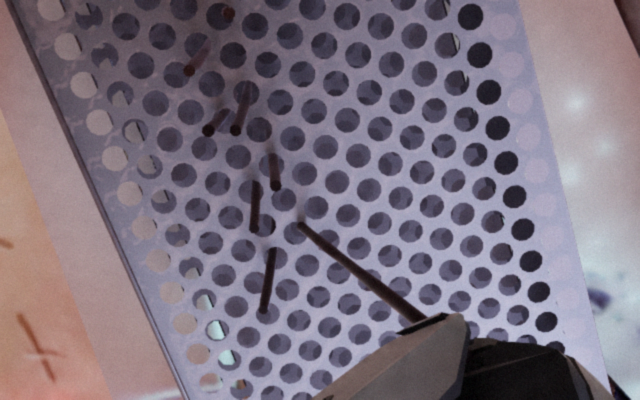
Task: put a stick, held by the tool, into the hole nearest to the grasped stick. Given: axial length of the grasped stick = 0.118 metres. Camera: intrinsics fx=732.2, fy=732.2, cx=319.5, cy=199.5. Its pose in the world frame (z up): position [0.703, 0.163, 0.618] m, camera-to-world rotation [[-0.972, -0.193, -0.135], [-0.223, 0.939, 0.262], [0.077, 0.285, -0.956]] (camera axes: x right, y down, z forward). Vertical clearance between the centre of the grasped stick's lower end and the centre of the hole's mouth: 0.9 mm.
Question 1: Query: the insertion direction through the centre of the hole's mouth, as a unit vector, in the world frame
[0.00, 0.00, -1.00]
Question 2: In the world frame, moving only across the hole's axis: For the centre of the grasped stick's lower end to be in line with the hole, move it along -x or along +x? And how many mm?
1.2 mm +x
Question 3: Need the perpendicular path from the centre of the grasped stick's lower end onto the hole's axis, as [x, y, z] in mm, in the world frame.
[1.2, 2.9, 0.0]
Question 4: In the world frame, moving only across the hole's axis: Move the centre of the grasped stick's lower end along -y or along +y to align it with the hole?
+y
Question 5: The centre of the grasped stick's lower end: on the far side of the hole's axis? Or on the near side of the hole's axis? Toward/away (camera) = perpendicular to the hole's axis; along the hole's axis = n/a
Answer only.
Near side
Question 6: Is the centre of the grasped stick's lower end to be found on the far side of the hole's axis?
No
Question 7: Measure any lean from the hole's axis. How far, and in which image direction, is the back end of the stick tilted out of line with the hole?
11.6° to the right
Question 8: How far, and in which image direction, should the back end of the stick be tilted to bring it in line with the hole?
11.6° to the left
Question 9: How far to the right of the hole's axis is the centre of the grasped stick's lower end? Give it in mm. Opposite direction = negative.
2.1
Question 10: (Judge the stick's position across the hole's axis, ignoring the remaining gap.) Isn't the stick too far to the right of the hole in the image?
Yes
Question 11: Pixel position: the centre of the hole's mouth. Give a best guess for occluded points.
(295, 233)
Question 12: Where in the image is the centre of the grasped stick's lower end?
(301, 226)
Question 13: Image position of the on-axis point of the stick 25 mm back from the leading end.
(321, 242)
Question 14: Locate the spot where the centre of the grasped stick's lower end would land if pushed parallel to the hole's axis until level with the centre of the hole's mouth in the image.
(301, 225)
